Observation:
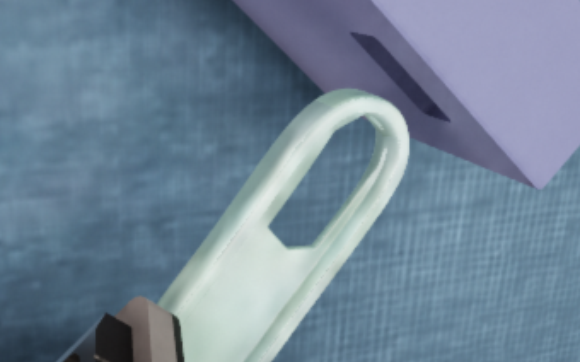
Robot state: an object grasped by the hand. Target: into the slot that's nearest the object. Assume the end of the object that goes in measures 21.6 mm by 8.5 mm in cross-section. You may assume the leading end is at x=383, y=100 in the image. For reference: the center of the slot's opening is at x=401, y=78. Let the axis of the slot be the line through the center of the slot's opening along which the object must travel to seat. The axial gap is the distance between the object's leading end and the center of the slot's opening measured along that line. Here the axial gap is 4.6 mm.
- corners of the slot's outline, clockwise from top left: x=346, y=30, x=375, y=37, x=454, y=124, x=423, y=113
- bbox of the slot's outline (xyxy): [346, 30, 454, 124]
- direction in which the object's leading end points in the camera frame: [0.57, -0.81, -0.15]
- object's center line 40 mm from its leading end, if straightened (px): x=229, y=287
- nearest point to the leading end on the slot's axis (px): x=383, y=100
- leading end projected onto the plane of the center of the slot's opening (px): x=401, y=78
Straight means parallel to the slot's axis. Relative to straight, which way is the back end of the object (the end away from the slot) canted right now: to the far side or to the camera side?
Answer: Far side
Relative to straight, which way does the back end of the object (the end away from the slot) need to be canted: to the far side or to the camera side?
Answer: Camera side
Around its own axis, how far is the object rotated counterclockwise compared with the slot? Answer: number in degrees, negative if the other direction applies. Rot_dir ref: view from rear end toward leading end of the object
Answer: 0
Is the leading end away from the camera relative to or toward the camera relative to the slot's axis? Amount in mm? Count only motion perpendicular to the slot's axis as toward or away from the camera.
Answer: away, 0.2 mm
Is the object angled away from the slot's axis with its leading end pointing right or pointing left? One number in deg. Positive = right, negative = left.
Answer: -4
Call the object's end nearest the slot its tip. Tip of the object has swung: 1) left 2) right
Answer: 1
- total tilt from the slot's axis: 5 degrees
